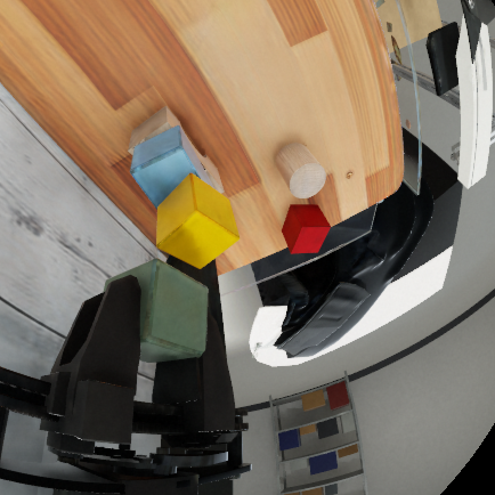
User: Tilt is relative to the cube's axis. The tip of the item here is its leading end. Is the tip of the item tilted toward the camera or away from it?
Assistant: toward

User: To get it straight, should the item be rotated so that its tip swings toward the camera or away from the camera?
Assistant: Away from the camera

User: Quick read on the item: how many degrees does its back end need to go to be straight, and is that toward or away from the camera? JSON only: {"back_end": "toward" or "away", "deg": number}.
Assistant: {"back_end": "toward", "deg": 9}

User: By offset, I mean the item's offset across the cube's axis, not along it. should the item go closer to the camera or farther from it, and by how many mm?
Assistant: farther from the camera, 2.6 mm

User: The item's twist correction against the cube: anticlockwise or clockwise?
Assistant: The twist correction is anticlockwise.

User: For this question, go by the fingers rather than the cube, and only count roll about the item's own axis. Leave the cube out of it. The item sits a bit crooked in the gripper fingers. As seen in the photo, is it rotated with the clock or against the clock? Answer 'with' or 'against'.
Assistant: with

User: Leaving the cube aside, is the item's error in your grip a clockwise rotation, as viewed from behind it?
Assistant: Yes

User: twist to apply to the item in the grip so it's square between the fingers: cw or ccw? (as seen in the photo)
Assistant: ccw

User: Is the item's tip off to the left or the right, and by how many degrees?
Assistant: The right, 6°

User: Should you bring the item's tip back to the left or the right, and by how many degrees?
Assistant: The left, 6°

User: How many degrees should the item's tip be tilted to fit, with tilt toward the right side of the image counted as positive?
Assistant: -6°

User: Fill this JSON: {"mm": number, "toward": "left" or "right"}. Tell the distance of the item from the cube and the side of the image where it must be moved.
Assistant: {"mm": 18.4, "toward": "right"}
